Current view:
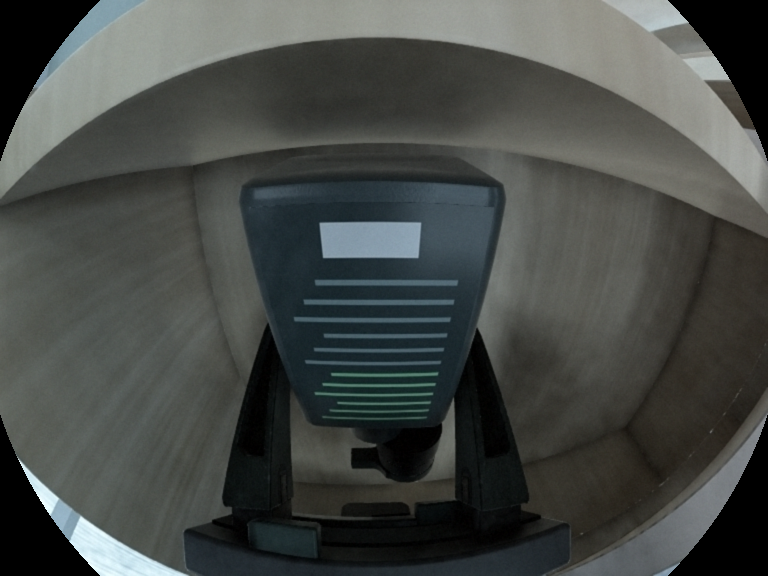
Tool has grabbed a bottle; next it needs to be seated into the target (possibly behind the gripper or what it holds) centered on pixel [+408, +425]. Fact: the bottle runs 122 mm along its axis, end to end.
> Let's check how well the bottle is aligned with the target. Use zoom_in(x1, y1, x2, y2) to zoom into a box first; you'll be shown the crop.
zoom_in(190, 190, 530, 530)
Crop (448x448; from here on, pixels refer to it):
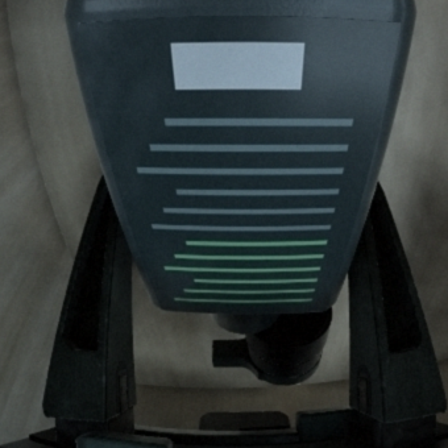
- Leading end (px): (244, 300)
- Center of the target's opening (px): (288, 310)
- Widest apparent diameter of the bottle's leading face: 77 px
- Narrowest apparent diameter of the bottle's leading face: 65 px
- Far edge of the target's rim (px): (287, 281)
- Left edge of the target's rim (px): (248, 310)
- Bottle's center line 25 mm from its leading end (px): (244, 266)
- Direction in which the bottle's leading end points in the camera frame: [-0.01, 0.82, 0.57]
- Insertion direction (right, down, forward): [0.01, 0.91, 0.42]
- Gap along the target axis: 5.2 mm
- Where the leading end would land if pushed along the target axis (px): (245, 308)

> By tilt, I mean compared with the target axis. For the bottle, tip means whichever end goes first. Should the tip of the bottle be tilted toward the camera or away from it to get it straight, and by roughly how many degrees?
Toward the camera, 10°
